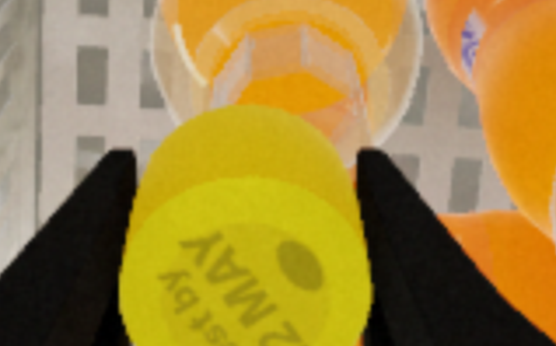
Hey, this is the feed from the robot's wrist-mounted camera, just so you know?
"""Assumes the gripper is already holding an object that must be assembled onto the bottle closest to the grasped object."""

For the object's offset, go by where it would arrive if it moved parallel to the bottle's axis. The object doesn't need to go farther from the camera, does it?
No, it doesn't.
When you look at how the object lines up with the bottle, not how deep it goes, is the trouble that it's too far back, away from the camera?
Yes
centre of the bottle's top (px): (291, 139)
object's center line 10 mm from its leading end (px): (245, 250)
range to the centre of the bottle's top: 12.3 cm
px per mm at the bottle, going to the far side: 6.8
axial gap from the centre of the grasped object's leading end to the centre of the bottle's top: 8.1 mm
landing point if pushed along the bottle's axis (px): (247, 172)
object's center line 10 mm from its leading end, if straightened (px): (243, 251)
